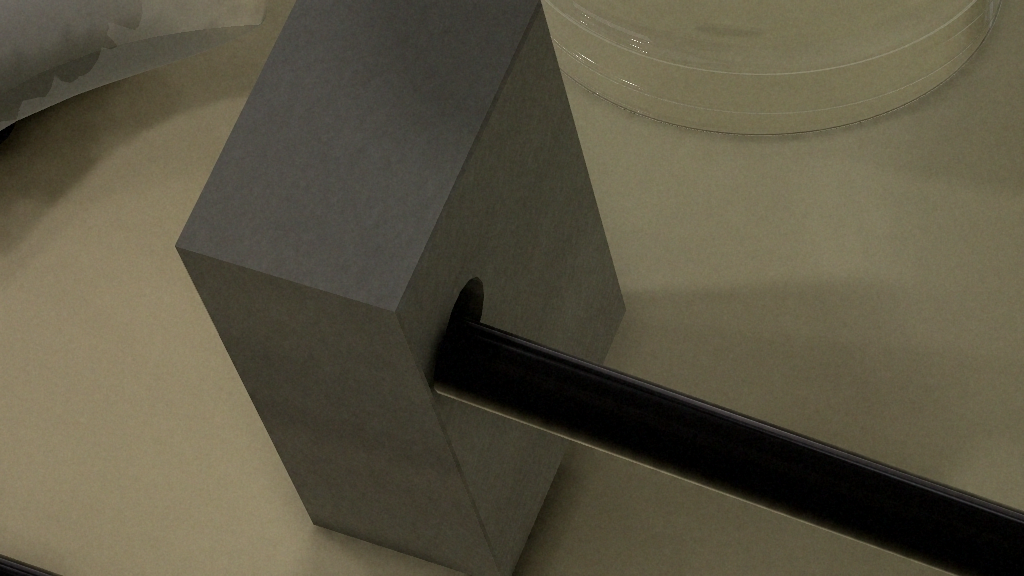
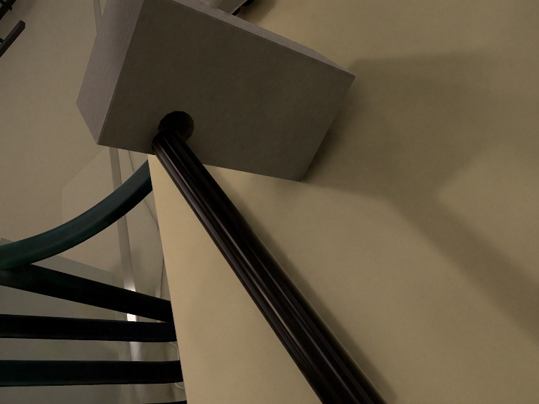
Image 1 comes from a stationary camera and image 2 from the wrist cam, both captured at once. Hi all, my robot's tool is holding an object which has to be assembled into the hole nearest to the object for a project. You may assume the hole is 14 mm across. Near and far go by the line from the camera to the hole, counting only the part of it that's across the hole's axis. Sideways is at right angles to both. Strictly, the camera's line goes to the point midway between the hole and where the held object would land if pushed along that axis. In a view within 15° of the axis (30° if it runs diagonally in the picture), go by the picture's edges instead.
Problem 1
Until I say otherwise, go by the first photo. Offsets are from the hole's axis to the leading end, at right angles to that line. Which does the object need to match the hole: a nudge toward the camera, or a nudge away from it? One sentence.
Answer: It needs a nudge away from the camera.

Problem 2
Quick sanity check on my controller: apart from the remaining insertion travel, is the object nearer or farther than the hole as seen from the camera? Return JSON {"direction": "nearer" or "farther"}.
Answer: {"direction": "nearer"}

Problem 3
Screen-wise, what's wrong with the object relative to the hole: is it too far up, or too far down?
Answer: It's too far down on the screen.

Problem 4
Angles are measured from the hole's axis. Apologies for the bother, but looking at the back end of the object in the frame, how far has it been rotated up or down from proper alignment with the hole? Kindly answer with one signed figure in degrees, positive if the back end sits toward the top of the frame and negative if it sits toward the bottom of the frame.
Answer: -2°

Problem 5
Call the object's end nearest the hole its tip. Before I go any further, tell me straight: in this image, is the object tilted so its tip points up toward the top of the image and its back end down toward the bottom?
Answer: Yes
